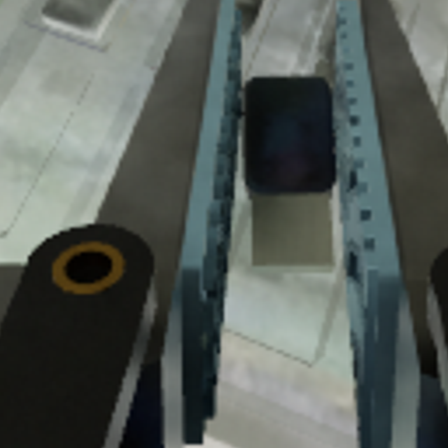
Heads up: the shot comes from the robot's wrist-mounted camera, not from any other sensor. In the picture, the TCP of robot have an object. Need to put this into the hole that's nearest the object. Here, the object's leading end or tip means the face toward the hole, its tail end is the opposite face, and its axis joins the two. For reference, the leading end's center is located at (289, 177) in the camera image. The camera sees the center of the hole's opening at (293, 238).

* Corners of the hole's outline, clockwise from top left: (270, 129), (375, 167), (319, 369), (200, 319)
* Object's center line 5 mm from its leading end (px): (289, 166)
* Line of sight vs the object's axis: 18.8°
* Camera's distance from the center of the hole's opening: 17.1 cm
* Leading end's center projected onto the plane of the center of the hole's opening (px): (282, 215)
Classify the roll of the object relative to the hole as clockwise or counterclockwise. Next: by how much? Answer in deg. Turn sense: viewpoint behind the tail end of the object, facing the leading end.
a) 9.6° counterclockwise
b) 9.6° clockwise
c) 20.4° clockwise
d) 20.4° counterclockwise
d
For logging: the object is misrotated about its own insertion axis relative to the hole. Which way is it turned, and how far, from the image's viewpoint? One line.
counterclockwise 20.4 degrees
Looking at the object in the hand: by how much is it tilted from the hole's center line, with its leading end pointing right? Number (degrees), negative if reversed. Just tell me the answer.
3.1
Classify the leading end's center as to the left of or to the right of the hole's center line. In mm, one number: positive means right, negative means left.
-2.5
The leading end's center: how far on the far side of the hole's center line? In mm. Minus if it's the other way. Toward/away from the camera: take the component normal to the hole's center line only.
3.4
